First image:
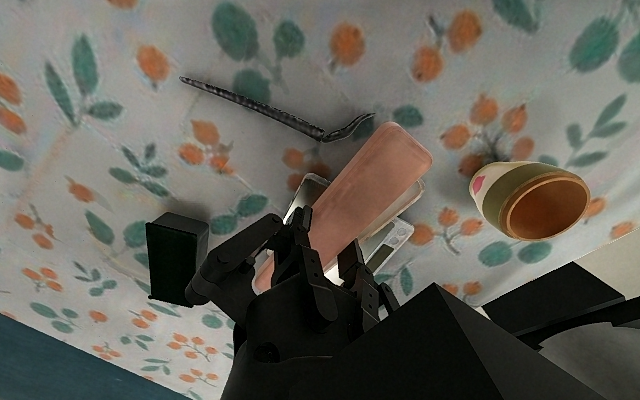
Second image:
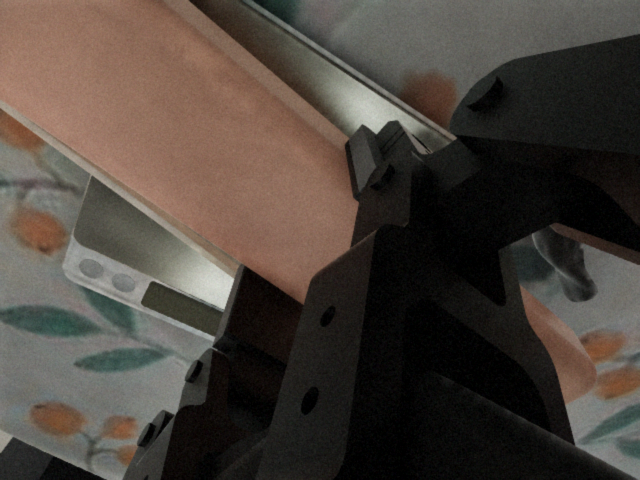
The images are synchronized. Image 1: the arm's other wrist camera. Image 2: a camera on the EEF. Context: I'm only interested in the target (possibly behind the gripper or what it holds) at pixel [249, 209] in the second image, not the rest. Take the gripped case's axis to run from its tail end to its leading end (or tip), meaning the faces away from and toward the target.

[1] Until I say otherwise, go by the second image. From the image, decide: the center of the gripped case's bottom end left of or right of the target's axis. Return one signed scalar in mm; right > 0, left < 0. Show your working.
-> Leading end at (330, 218), target at (249, 209)
Gap along the axis ≈ 4.4 mm
Pushed straight in, it lands at (330, 211)
Its miss has a component of 79.6 px right
Scale that way ≈ 3.16 px/mm
Offset = 79.6 / 3.16 = 25.2 mm
=> 25.2
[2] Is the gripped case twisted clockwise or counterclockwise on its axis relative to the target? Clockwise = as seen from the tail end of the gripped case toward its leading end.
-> counterclockwise
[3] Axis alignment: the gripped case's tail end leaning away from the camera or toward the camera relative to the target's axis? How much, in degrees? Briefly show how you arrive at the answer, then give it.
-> If it were straight, the gripped case would be seen about 27° from end-on
It's seen about 26° from end-on
Its tail end leans 27 - 26 = 1° toward the camera, so its leading end points away from the camera
=> toward, 1 degree
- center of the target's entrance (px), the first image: (327, 244)
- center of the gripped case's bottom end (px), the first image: (327, 224)
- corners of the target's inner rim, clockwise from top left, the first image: (253, 285), (391, 154), (426, 189), (285, 304)
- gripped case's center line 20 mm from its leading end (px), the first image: (326, 238)
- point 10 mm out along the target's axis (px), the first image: (327, 250)
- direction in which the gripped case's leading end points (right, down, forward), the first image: [0.06, -0.47, 0.88]
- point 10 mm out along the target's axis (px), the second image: (243, 224)
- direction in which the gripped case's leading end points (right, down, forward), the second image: [0.06, -0.49, 0.87]
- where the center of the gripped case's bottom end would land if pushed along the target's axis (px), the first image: (327, 222)
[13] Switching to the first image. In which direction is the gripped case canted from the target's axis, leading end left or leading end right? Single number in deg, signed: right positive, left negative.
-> 1
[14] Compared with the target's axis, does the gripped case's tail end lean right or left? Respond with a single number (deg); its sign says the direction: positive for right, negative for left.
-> -1
